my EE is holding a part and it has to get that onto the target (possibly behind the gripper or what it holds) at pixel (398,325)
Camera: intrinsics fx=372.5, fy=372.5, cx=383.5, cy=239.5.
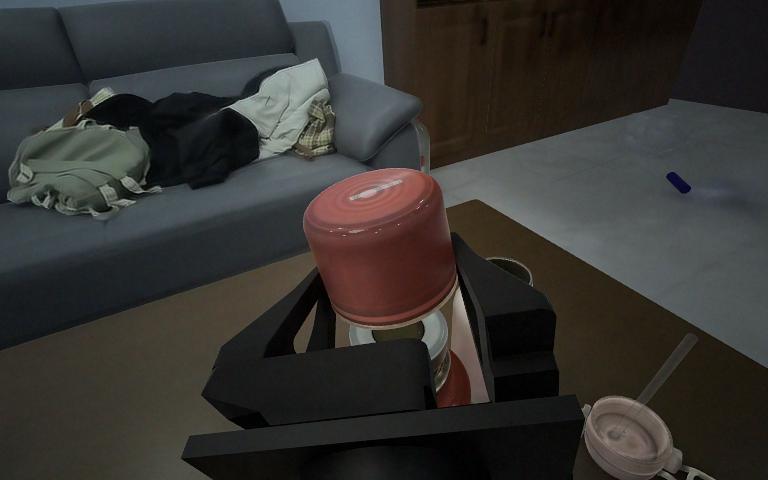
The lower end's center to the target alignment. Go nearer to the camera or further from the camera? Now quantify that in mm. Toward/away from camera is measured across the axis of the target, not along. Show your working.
Lower end at (392, 281), target at (398, 325)
Gap along the axis ≈ 24.9 mm
Pushed straight on, it lands at (395, 318)
Its miss has a component of 8.0 px further from the camera
Scale that way ≈ 1.39 px/mm
Offset = 8.0 / 1.39 = 5.8 mm
So: Nearer, 5.8 mm
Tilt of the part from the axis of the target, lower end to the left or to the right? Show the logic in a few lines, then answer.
Lower end at (392, 281)
30 mm back along its center line: (378, 230)
If it were straight, that would be at (389, 230)
The difference has a component of 10.9 px to the left
At about 2.21 px/mm, that's 10.9 / 2.21 = 4.9 mm
Its upper end leans asin(4.9 / 30) = 9° that way, so its lower end points to the right
So: Right
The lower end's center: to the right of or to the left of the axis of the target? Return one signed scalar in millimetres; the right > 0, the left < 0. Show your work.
Lower end at (392, 281), target at (398, 325)
Gap along the axis ≈ 24.9 mm
Pushed straight on, it lands at (395, 318)
Its miss has a component of 2.6 px to the left
Scale that way ≈ 1.91 px/mm
Offset = 2.6 / 1.91 = 1.4 mm
So: -1.4
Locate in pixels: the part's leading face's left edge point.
(330, 293)
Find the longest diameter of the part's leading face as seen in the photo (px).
130 px
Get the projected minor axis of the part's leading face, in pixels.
81 px
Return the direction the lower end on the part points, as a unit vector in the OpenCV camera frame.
[0.22, 0.83, 0.52]
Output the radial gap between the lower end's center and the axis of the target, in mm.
5.9 mm
